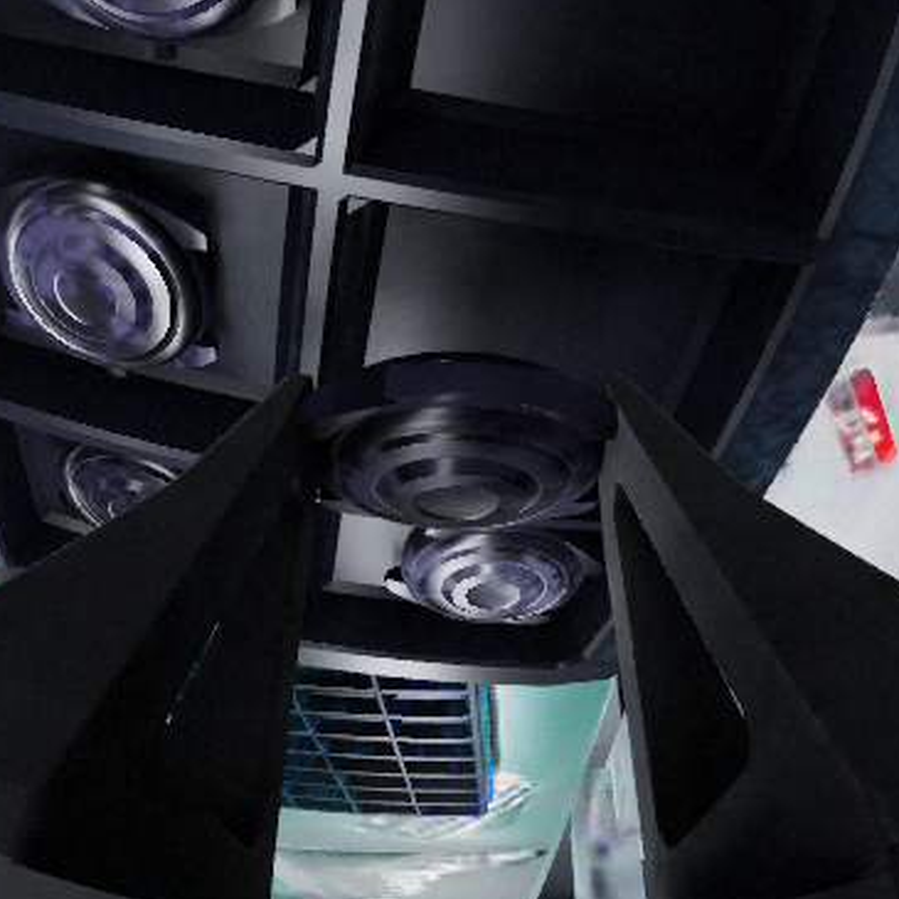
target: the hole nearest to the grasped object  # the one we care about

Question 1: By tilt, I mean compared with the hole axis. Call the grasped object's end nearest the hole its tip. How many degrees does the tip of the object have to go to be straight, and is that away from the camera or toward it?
15°, away from the camera
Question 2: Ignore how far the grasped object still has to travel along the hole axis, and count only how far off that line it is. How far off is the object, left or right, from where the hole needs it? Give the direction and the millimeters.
12.5 mm left
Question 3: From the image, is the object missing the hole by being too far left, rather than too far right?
Yes
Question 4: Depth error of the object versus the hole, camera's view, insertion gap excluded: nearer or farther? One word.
nearer
